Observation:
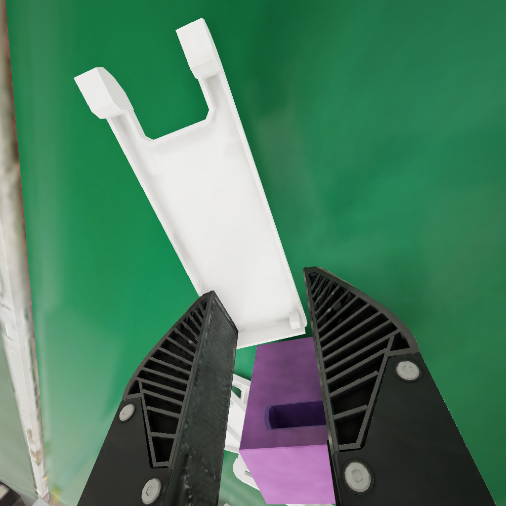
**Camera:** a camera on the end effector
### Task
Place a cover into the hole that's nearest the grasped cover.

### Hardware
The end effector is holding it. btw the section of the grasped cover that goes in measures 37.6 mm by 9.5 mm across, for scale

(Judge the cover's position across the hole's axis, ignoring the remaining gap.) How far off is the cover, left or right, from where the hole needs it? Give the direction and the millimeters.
7.1 mm left

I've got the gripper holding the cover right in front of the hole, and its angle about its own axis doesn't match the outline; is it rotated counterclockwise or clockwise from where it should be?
It's rotated 5° counterclockwise from where it should be.

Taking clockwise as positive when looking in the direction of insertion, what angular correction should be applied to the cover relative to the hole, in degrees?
5°

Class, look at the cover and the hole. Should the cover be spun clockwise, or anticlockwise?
clockwise

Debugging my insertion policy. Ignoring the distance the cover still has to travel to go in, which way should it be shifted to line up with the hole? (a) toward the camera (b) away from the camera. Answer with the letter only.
a

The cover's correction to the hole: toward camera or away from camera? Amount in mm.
Toward camera, 14.6 mm.

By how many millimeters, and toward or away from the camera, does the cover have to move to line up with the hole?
14.6 mm toward the camera.

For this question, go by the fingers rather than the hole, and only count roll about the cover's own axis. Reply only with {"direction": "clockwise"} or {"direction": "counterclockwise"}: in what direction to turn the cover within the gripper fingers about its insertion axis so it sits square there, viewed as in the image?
{"direction": "clockwise"}

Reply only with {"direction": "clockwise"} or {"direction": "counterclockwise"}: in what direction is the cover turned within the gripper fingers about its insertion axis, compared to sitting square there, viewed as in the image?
{"direction": "counterclockwise"}

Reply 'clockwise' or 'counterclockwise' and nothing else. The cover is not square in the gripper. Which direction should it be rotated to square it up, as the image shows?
clockwise

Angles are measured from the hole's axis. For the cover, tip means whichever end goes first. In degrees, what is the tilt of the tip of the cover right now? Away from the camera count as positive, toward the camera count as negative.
+3°

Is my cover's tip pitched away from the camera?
Yes.

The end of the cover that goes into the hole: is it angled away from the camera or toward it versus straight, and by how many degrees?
Away from the camera, 3°
